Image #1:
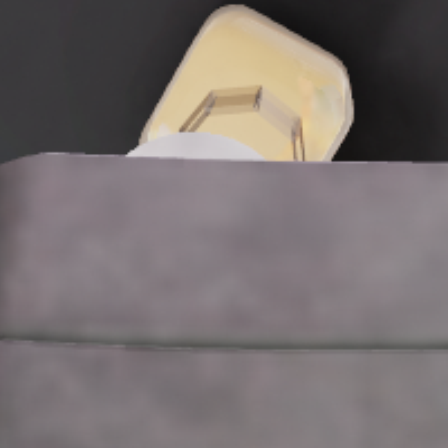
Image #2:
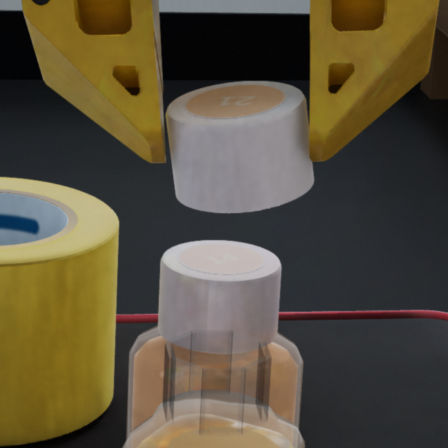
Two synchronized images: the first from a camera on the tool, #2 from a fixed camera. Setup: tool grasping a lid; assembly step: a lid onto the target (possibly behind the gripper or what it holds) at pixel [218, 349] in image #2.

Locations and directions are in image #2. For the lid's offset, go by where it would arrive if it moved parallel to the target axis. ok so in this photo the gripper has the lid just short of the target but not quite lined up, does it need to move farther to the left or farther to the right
farther to the left
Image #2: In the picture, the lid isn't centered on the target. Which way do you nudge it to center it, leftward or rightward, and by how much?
Leftward, 4 mm
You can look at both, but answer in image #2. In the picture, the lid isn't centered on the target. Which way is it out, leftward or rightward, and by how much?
Rightward, 4 mm
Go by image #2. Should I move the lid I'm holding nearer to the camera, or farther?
I should move it farther.
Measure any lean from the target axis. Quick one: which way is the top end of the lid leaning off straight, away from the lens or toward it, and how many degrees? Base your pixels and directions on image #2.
Toward the lens, 2.9°
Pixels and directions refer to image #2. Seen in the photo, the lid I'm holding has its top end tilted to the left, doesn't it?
Yes
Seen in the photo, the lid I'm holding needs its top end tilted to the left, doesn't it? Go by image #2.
No
